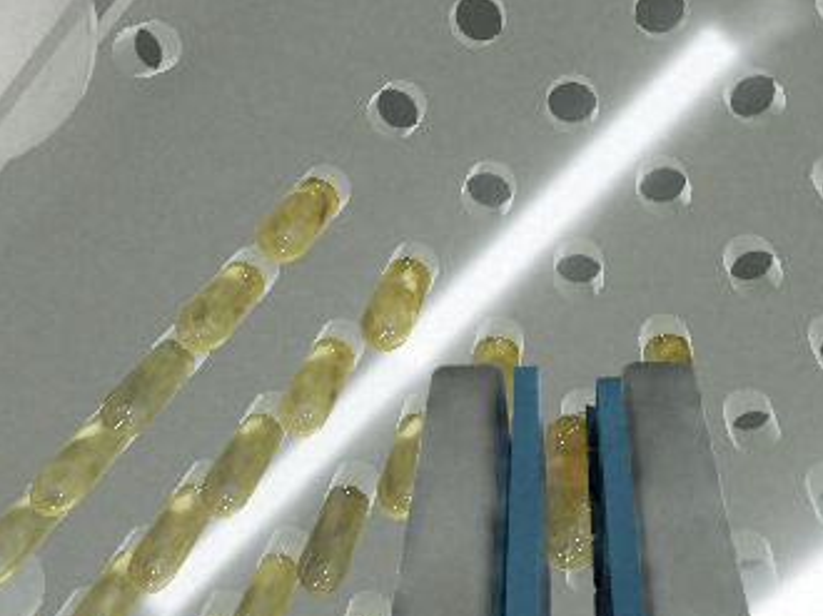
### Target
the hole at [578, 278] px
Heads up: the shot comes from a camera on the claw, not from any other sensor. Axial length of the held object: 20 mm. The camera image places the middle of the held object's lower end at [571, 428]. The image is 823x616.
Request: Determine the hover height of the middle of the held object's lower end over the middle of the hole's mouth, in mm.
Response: 18.8

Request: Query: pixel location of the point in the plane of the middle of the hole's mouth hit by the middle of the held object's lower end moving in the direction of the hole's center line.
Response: [573, 340]

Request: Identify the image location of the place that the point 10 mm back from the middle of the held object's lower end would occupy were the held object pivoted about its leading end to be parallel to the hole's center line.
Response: [569, 491]

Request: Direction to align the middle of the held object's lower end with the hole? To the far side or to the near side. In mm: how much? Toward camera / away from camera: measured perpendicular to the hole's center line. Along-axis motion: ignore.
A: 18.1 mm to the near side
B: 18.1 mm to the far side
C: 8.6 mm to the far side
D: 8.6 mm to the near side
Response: D

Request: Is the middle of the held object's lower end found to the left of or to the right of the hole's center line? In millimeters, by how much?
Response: 0.4 mm left

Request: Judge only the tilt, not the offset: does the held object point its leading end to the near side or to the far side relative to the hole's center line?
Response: far side
